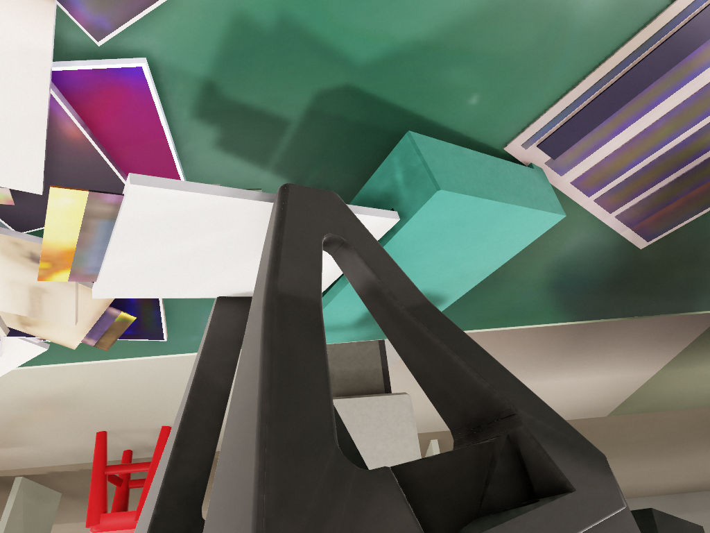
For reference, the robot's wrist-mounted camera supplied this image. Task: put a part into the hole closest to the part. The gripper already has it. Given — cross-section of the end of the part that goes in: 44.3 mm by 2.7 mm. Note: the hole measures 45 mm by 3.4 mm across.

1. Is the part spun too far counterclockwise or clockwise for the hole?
Clockwise
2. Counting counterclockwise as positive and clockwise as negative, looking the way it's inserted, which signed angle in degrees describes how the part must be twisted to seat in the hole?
4°
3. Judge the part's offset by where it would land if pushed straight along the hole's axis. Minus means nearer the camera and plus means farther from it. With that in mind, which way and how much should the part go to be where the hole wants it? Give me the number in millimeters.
+3.0 mm
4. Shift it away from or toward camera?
Away
